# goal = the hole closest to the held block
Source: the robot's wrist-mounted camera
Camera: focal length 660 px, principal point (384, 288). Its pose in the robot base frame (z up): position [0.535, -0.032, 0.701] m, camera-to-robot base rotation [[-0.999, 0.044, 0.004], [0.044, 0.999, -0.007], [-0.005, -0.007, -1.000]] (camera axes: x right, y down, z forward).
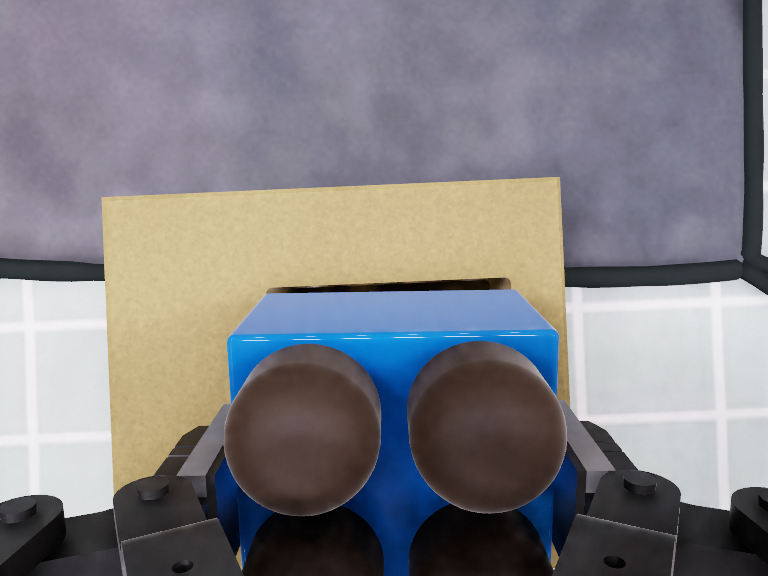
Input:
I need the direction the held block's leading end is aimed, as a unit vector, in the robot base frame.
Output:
[-0.01, -0.20, -0.98]
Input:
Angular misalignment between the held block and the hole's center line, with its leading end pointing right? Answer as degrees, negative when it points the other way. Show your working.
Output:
Leading end at (392, 412)
50 mm back along its center line: (396, 521)
If it were straight, that would be at (395, 464)
The difference has a component of 1.1 px right
At about 5.74 px/mm, that's 1.1 / 5.74 = 0.2 mm
Its rear end leans asin(0.2 / 50) = 0° that way
So: 0
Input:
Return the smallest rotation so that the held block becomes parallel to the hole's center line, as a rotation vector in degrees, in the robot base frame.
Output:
[12, 0, 0]
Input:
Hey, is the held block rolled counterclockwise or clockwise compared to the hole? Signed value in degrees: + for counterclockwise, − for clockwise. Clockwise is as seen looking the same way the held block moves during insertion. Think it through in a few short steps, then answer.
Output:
Across its leading end, its midline runs from (269, 414) to (516, 410)
Matched to the hole, that would run from (269, 417) to (516, 407)
So it's rolled about 2° clockwise
So: -2
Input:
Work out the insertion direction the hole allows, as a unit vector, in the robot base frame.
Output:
[0.00, 0.00, -1.00]
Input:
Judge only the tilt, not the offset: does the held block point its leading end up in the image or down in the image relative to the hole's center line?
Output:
up
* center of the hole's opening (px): (393, 405)
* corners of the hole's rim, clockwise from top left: (265, 287), (510, 277), (521, 522), (276, 533)
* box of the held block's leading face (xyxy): [262, 288, 519, 526]
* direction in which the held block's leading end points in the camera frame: [0.00, -0.20, 0.98]
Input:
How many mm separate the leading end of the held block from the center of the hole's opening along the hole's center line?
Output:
Can't tell exactly from nearly end-on: probably 0 to 10 mm. A side view would settle it.
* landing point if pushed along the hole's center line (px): (392, 407)
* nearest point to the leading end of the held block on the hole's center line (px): (393, 410)
